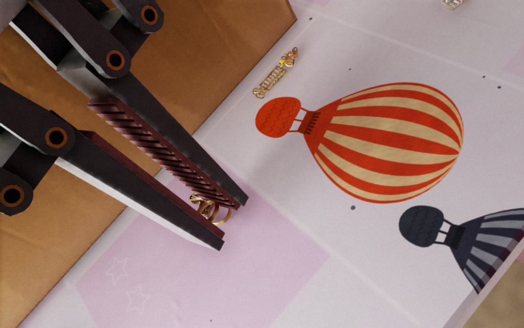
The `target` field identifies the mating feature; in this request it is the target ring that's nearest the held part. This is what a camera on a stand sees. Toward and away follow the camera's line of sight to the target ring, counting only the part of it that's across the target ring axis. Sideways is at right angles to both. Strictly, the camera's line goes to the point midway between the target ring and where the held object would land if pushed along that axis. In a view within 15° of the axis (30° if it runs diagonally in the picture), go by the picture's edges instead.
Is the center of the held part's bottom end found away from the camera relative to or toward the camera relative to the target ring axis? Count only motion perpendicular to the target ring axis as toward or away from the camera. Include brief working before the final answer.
Leading end at (208, 213), target ring at (217, 211)
Gap along the axis ≈ 11.0 mm
Pushed straight on, it lands at (221, 223)
Its miss has a component of 10.1 px toward the camera
Scale that way ≈ 1.7 px/mm
Offset = 10.1 / 1.7 = 5.9 mm
Final answer: Toward

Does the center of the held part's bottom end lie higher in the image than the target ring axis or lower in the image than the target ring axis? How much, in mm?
Lower, 2.8 mm

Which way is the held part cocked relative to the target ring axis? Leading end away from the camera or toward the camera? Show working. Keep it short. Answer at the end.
Leading end at (208, 213)
10 mm back along its center line: (193, 201)
If it were straight, that would be at (196, 203)
The difference has a component of 4.8 px away from the camera
At about 1.76 px/mm, that's 4.8 / 1.76 = 2.7 mm
Its tail end leans asin(2.7 / 10) = 16° that way, so its leading end points toward the camera
Final answer: Toward

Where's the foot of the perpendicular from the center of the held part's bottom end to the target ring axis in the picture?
(205, 201)
